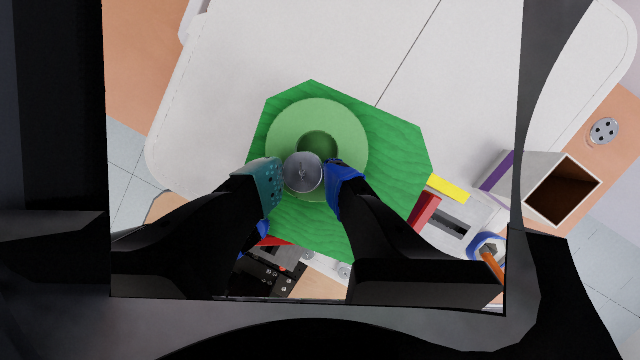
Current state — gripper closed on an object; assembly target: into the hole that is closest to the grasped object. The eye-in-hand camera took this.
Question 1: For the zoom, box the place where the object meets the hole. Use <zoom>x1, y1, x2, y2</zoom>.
<zoom>220, 60, 370, 210</zoom>
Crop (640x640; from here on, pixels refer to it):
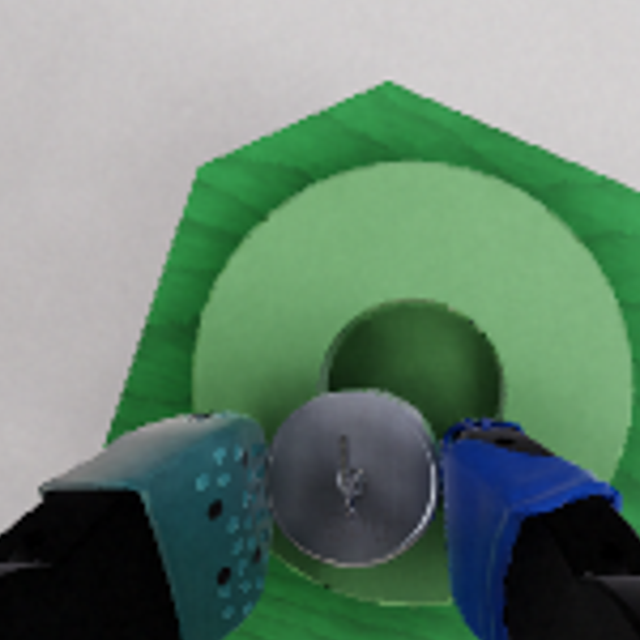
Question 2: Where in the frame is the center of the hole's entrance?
[411, 395]
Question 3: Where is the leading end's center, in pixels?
[362, 468]
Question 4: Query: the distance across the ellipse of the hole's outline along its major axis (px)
191
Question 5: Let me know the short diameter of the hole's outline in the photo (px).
188
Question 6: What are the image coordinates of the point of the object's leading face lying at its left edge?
[282, 468]
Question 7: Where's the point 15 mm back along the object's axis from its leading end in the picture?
[351, 482]
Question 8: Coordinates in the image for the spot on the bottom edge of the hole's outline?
[411, 488]
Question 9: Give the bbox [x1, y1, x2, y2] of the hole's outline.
[317, 298, 505, 488]
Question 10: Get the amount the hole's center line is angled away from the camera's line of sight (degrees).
4
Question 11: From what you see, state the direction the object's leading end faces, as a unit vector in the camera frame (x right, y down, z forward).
[0.03, -0.17, 0.98]
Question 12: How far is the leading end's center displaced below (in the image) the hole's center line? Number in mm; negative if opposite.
11
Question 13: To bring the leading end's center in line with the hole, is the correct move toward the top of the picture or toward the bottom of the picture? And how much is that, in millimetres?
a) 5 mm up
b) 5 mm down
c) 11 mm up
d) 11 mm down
c
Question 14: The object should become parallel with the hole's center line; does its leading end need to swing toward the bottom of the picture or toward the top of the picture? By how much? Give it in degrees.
1° up
